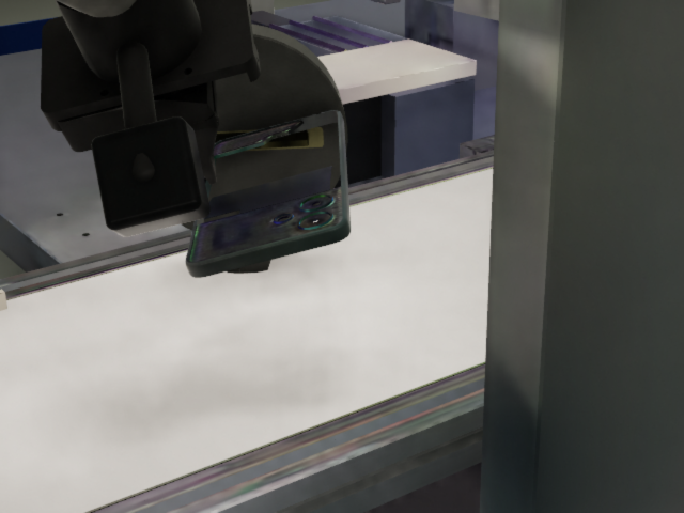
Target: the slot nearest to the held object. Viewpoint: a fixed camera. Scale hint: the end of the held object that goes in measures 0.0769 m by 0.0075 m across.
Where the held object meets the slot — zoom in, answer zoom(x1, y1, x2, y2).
zoom(40, 0, 380, 340)
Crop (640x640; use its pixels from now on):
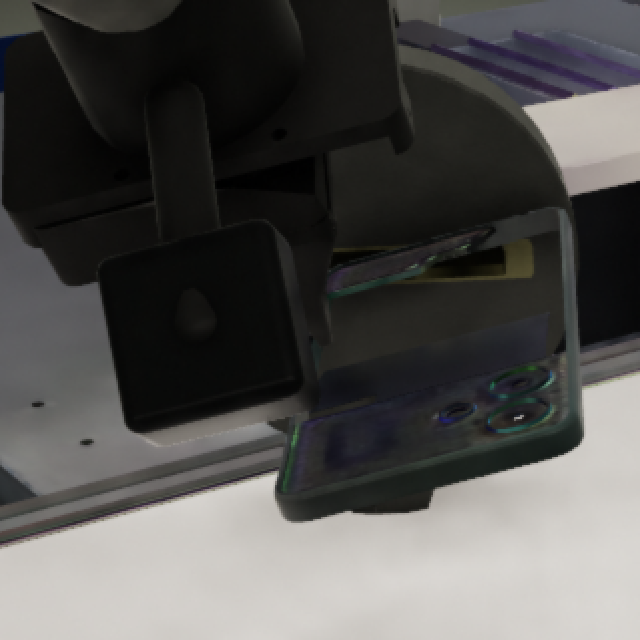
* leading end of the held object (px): [446, 245]
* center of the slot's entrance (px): [375, 265]
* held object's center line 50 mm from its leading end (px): [440, 300]
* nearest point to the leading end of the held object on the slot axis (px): [375, 270]
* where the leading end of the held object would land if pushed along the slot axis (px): [446, 241]
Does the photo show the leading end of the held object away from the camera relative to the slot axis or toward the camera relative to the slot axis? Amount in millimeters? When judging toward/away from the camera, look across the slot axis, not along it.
toward, 7.0 mm
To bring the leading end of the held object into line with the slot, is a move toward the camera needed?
no
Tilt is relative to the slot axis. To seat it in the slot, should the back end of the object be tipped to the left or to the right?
right
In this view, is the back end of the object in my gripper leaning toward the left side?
Yes
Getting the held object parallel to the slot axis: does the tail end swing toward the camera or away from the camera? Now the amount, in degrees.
0°
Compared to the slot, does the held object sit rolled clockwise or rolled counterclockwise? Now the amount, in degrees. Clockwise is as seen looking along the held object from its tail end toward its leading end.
counterclockwise, 14°
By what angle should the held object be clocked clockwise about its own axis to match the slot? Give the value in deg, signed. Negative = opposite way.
14
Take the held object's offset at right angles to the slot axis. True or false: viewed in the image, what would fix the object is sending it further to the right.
False
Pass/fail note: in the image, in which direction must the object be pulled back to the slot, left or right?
Left
